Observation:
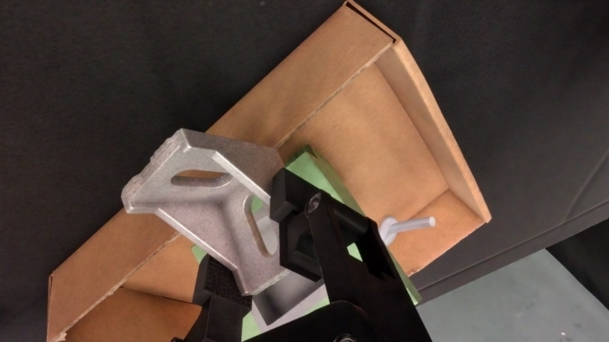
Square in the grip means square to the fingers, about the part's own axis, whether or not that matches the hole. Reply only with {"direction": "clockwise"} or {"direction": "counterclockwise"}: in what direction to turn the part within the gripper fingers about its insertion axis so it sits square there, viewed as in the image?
{"direction": "counterclockwise"}

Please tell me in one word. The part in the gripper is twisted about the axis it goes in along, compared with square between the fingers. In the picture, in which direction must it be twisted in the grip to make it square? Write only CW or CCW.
CCW

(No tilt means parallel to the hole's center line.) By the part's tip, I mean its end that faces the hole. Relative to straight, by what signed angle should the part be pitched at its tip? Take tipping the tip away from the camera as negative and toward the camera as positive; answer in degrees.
-14.6°

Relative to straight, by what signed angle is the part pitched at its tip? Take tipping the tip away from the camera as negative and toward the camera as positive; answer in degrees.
+14.6°

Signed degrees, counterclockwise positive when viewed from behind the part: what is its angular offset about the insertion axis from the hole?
-8.5

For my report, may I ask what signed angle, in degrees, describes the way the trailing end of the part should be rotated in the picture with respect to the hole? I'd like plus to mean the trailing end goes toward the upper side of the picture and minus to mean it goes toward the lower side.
+7.1°

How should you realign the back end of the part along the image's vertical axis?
Tilt it up

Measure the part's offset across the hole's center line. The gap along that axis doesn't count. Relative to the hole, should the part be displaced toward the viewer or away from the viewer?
Away from the viewer

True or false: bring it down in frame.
True

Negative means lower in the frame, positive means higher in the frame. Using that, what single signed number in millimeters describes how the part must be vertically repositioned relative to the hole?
-17.7 mm
